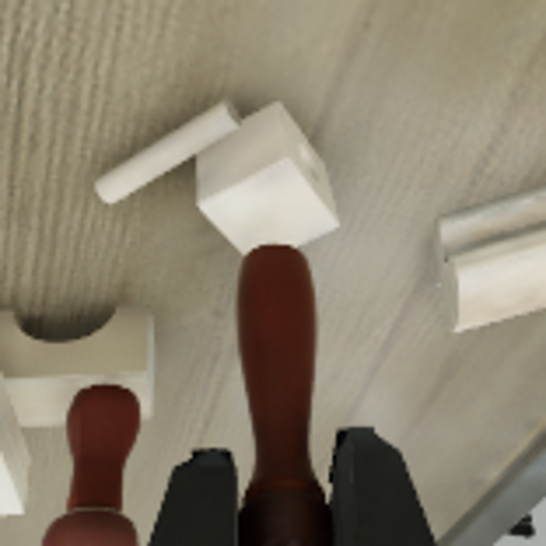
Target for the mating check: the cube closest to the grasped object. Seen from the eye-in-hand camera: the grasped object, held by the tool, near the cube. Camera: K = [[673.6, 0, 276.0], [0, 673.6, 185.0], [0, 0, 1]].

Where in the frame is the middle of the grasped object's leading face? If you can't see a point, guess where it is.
x=274, y=265
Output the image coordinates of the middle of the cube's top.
x=270, y=218
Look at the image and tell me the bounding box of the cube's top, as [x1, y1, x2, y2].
[195, 158, 341, 269]
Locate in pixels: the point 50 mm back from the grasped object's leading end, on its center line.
x=282, y=460
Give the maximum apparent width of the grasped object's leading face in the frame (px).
70 px
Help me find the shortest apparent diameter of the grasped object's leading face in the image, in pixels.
47 px
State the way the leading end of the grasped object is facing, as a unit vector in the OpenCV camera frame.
[-0.03, -0.66, 0.75]
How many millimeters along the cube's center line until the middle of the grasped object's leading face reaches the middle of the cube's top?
20.6 mm
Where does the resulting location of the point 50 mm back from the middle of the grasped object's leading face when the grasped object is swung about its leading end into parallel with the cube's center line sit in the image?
x=298, y=457
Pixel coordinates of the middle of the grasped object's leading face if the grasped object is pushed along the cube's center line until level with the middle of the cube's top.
x=267, y=209
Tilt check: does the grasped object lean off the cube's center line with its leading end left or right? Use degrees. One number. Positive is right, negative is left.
3.5
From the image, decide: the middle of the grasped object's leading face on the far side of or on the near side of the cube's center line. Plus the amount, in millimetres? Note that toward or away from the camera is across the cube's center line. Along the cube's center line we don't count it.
Near side, 3.2 mm
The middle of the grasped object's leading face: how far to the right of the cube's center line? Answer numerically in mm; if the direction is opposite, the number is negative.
-0.6
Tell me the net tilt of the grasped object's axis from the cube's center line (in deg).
3.6°
